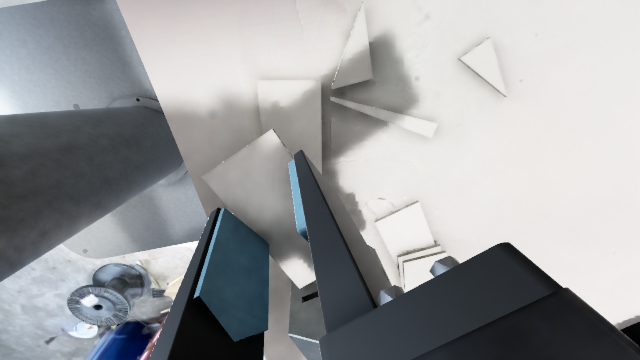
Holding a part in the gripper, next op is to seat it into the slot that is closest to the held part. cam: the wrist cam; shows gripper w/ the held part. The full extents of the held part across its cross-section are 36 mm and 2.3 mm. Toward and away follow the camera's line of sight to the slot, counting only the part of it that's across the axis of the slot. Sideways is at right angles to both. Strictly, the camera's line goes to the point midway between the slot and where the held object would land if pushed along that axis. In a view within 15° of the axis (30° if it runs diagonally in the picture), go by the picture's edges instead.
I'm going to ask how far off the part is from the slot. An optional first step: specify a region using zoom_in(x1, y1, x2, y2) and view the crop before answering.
zoom_in(160, 40, 460, 340)
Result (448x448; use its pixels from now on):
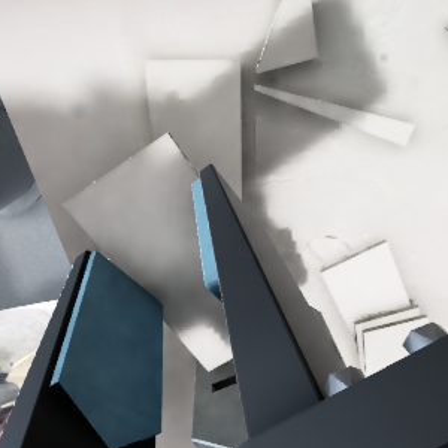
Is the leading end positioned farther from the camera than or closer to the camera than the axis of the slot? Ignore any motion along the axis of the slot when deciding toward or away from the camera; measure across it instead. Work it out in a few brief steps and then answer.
Leading end at (252, 344), slot at (262, 368)
Gap along the axis ≈ 7.0 mm
Pushed straight in, it lands at (260, 358)
Its miss has a component of 8.9 px farther from the camera
Scale that way ≈ 2.25 px/mm
Offset = 8.9 / 2.25 = 4.0 mm
Final answer: Farther
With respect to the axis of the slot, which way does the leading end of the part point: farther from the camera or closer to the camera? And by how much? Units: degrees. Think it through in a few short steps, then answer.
If it were straight, the part would be seen about 48° from end-on
It's seen about 54° from end-on
Its tail end leans 54 - 48 = 6° farther from the camera, so its leading end points closer to the camera
Final answer: 6° closer
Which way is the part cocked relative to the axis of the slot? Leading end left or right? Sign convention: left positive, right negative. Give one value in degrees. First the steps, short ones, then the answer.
Leading end at (252, 344)
50 mm back along its center line: (163, 230)
If it were straight, that would be at (183, 222)
The difference has a component of 22.7 px left
At about 3.53 px/mm, that's 22.7 / 3.53 = 6.4 mm
Its tail end leans asin(6.4 / 50) = 7° that way, so its leading end points right
Final answer: -7
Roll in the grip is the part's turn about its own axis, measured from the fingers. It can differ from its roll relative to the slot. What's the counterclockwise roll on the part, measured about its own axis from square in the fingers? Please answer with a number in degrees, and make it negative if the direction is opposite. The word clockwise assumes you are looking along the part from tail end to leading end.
1
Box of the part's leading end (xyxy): [208, 316, 299, 371]
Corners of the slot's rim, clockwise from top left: (211, 384), (312, 344), (315, 351), (211, 392)
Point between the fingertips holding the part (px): (177, 248)
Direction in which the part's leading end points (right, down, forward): [0.54, 0.79, 0.30]
